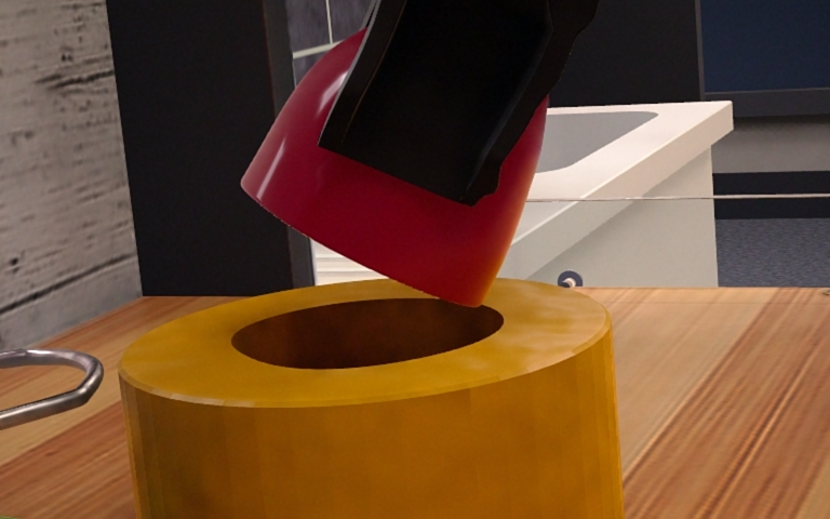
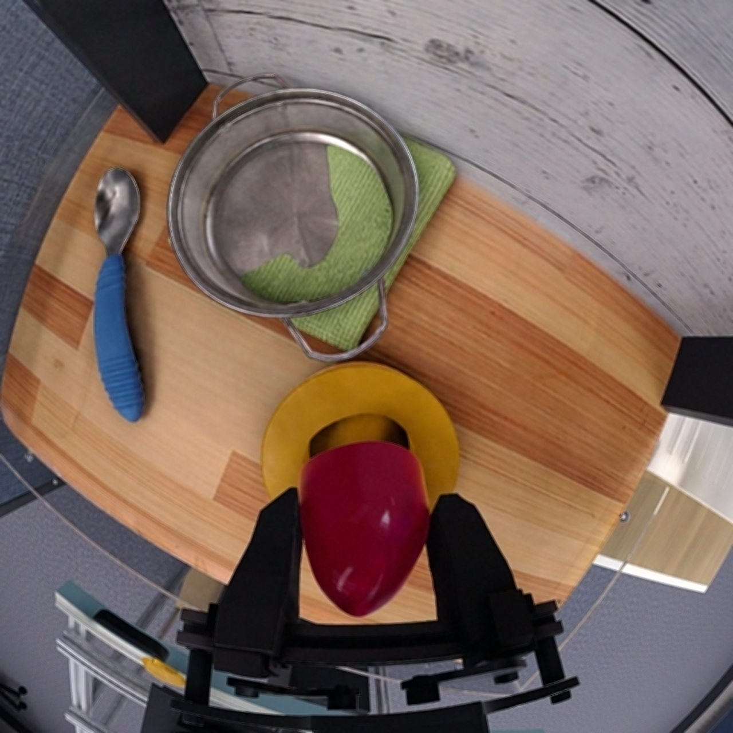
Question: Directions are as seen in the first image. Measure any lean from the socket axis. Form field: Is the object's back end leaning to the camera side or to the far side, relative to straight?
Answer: The back end leans 3° to the far side.
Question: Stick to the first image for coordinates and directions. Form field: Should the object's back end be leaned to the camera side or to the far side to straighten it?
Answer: The back end should be leaned 3° to the camera side.
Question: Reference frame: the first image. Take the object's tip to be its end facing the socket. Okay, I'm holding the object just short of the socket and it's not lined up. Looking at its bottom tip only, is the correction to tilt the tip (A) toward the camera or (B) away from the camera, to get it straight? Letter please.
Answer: B
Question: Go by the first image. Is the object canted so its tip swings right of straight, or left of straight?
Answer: Left
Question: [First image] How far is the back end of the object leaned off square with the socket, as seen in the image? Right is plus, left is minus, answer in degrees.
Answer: 32°
